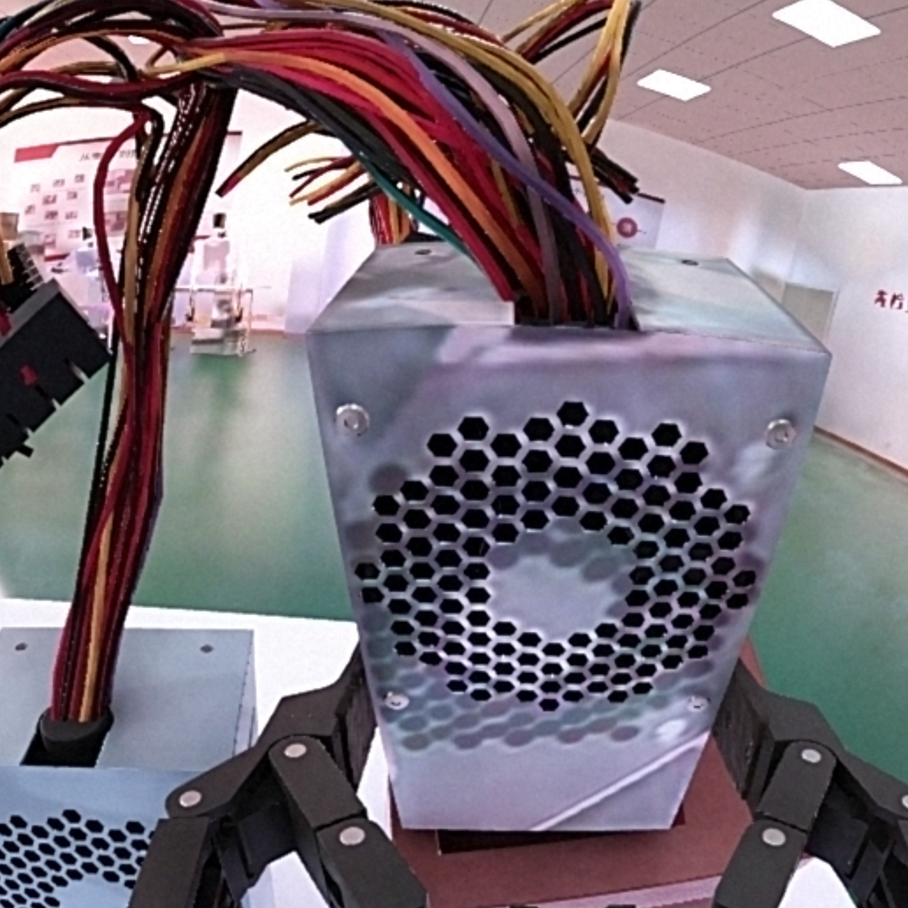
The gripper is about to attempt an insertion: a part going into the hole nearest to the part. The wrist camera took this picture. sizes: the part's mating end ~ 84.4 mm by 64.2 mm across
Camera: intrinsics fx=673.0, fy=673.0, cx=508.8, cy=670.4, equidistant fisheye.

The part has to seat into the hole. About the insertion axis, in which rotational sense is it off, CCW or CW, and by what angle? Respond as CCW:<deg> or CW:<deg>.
CW:7.1
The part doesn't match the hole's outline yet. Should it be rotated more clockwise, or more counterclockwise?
It should be rotated more counterclockwise.
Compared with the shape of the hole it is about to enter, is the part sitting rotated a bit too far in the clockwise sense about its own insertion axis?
Yes
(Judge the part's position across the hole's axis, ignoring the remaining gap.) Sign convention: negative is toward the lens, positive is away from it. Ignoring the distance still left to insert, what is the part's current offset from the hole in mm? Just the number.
-3
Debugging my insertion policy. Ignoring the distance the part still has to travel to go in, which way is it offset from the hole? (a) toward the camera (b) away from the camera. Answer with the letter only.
a
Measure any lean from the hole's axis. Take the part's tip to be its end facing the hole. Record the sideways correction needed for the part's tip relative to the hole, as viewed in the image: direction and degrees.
Left, 1.9°
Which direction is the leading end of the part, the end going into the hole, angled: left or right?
right
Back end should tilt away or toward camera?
toward
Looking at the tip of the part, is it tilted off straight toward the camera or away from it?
Toward
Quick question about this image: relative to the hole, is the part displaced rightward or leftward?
It's displaced leftward.
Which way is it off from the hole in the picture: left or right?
Left
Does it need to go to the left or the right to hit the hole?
right
